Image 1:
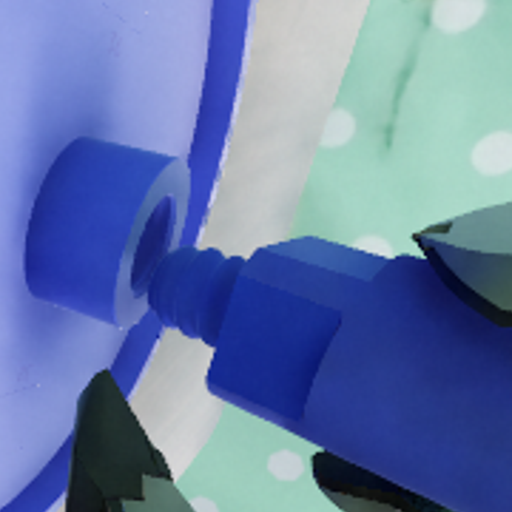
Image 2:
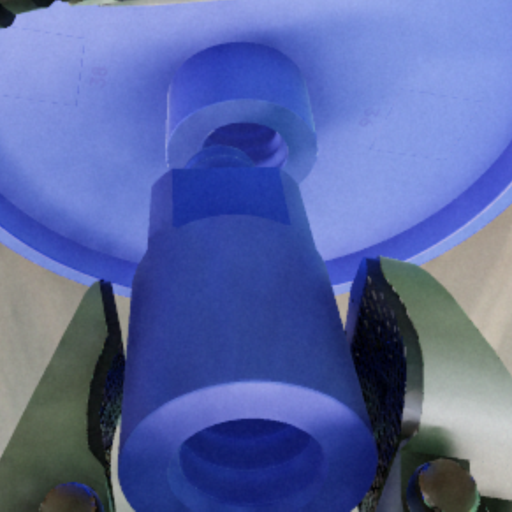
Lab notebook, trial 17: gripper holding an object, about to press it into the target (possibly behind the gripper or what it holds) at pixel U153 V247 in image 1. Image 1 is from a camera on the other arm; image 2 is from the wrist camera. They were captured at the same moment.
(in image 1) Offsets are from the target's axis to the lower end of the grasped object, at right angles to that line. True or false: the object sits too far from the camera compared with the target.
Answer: True

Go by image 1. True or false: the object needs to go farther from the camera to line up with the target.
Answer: False

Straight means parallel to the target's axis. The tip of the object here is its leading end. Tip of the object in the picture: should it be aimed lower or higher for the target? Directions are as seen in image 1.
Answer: lower

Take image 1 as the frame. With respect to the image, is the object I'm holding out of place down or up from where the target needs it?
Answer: down

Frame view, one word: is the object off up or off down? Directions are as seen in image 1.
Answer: down

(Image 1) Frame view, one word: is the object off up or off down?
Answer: down

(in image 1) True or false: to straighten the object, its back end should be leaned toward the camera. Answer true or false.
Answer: false

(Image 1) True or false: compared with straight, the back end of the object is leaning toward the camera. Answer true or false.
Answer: true
